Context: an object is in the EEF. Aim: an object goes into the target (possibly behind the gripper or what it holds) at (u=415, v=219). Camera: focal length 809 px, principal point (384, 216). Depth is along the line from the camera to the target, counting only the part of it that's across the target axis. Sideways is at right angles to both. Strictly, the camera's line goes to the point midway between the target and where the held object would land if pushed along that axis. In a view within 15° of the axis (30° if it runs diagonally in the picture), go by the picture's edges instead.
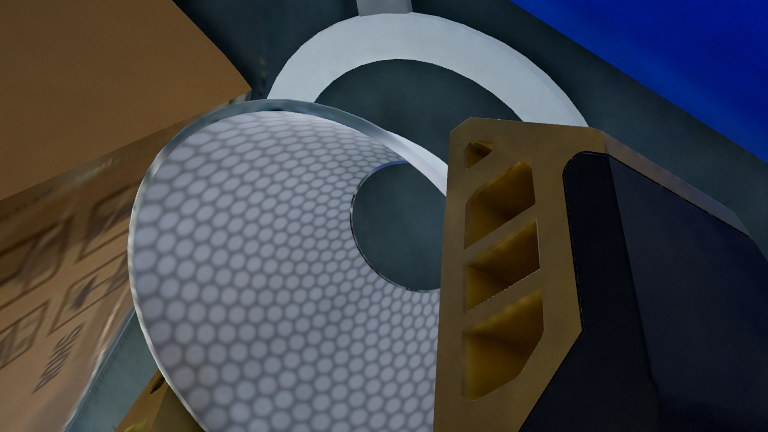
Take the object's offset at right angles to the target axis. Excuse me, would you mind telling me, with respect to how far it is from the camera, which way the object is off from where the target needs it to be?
Too near the camera
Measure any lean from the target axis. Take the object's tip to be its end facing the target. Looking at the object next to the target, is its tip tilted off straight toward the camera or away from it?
Its tip is tilted off away from the camera.
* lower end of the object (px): (412, 228)
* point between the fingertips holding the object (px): (329, 247)
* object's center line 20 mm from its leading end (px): (371, 264)
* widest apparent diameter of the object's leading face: 155 px
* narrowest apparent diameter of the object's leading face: 130 px
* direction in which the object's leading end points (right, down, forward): [0.43, -0.34, 0.84]
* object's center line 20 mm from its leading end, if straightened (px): (360, 272)
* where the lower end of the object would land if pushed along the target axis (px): (420, 221)
